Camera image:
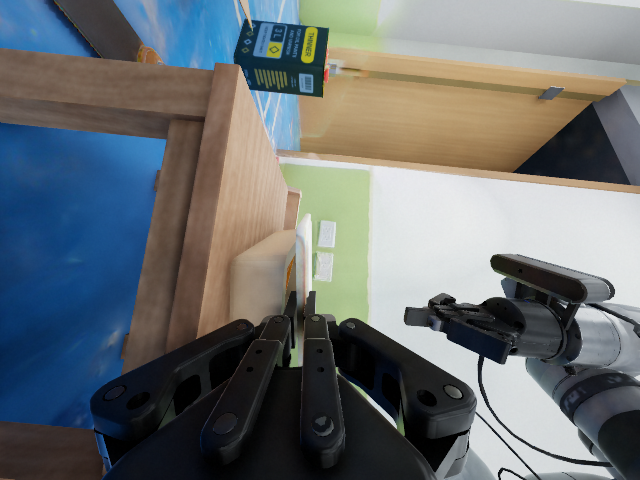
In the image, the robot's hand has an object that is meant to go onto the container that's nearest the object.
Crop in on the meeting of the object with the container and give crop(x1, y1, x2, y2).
crop(100, 100, 480, 480)
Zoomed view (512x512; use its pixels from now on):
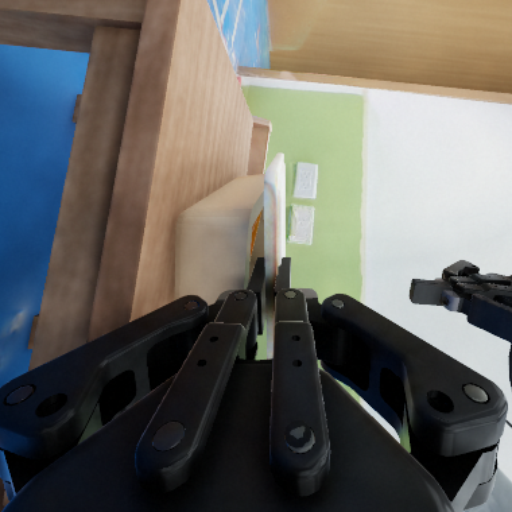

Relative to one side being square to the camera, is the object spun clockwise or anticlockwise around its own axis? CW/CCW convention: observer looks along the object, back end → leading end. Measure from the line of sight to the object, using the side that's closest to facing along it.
anticlockwise

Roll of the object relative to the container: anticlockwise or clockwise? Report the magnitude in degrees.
1° anticlockwise

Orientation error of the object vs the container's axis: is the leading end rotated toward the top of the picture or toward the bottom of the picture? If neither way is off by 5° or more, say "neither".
down

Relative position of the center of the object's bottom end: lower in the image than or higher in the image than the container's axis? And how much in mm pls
14.1 mm higher

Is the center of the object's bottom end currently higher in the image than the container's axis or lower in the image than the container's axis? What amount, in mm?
14.1 mm higher

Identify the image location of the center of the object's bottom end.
(274, 233)

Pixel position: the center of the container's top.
(262, 250)

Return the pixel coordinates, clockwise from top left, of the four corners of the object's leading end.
(278, 151), (279, 256), (267, 400), (262, 175)

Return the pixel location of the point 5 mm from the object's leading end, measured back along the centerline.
(281, 233)

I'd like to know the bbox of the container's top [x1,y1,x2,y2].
[235, 170, 277, 405]

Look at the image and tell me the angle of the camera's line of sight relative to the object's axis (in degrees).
87

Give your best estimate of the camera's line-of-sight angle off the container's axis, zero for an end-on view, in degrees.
85

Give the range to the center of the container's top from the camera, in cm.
23.7 cm

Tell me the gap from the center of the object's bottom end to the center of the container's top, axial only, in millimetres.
8.9

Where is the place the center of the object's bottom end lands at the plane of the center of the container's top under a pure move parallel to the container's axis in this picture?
(263, 232)

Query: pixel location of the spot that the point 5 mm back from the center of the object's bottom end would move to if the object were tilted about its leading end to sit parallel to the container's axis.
(280, 234)
